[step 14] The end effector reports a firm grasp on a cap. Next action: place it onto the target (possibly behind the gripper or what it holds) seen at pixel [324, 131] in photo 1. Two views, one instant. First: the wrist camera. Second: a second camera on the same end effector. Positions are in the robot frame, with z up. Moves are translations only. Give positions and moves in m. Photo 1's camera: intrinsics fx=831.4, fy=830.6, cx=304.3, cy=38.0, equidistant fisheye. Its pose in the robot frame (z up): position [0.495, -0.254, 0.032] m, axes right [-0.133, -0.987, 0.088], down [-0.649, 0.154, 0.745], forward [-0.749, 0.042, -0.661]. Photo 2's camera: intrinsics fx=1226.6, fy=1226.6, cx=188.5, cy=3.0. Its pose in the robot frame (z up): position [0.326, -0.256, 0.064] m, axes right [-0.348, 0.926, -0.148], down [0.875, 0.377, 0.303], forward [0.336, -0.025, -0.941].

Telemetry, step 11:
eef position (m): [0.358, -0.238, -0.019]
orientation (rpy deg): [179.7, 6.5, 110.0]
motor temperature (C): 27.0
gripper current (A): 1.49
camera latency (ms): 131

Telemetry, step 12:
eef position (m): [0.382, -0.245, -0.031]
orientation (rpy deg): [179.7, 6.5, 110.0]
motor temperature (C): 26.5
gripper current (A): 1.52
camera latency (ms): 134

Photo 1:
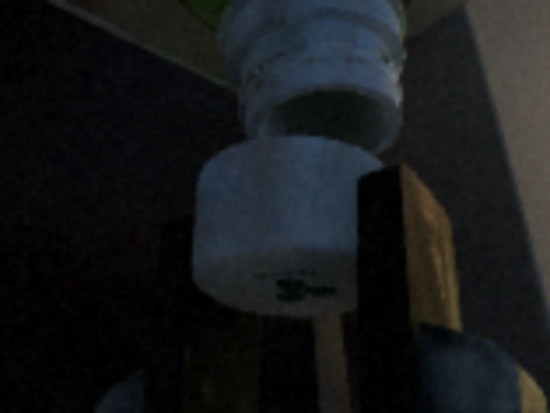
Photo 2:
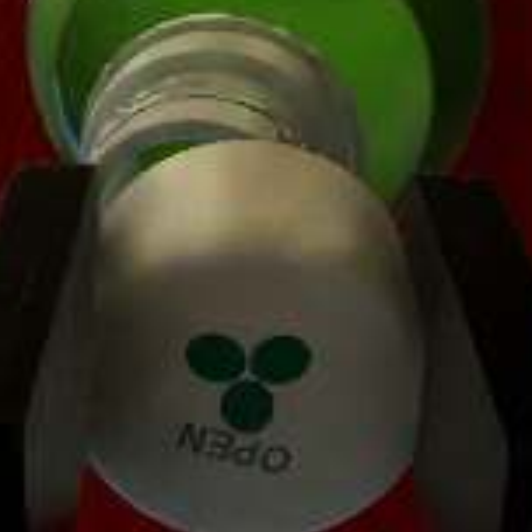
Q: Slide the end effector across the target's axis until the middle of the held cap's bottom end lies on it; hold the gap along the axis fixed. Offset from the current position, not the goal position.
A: [0.002, -0.006, 0.000]
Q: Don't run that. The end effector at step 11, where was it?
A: [0.358, -0.238, -0.019]
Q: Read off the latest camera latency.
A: 134 ms
